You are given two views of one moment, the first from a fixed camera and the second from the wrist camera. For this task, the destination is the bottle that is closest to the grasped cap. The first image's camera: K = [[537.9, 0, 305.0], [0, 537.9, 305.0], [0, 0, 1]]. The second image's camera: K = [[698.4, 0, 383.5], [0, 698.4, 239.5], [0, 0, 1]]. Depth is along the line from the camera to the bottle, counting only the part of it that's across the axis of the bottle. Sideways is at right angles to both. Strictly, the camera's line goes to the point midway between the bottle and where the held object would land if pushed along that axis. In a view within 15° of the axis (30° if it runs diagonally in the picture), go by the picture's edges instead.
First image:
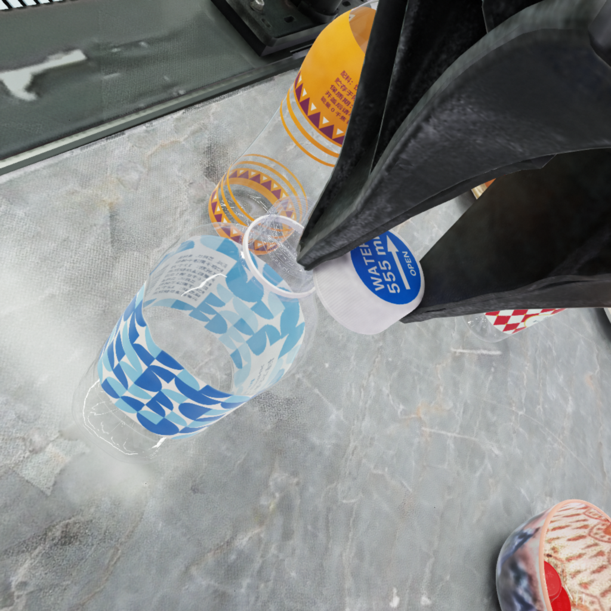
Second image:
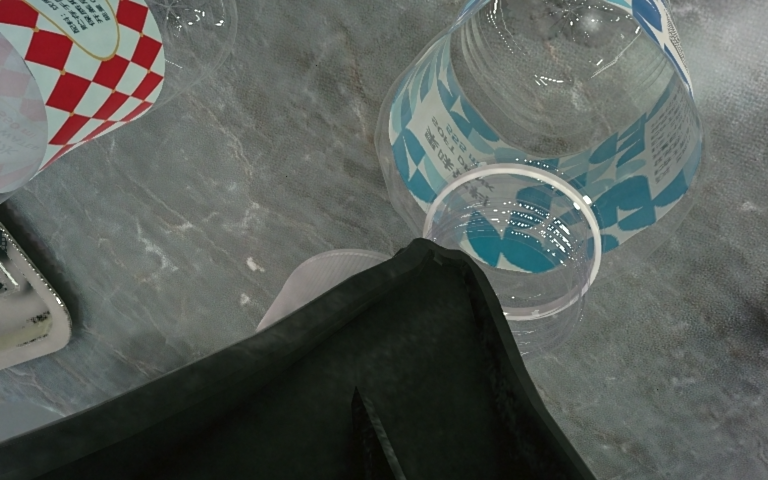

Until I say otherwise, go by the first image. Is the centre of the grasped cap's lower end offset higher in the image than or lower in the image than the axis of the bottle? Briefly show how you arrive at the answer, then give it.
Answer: Leading end at (355, 287), bottle at (311, 230)
Gap along the axis ≈ 1.0 mm
Pushed straight on, it lands at (353, 289)
Its miss has a component of 72.1 px toward the bottom of the picture
Scale that way ≈ 3.33 px/mm
Offset = 72.1 / 3.33 = 21.7 mm
Answer: Lower
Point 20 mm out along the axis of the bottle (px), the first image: (349, 192)
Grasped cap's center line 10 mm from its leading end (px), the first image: (376, 272)
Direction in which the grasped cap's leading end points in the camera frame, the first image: [-0.52, 0.42, 0.74]
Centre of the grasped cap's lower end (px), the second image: (367, 327)
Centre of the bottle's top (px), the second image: (492, 297)
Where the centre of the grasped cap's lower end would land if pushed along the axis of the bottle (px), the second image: (368, 324)
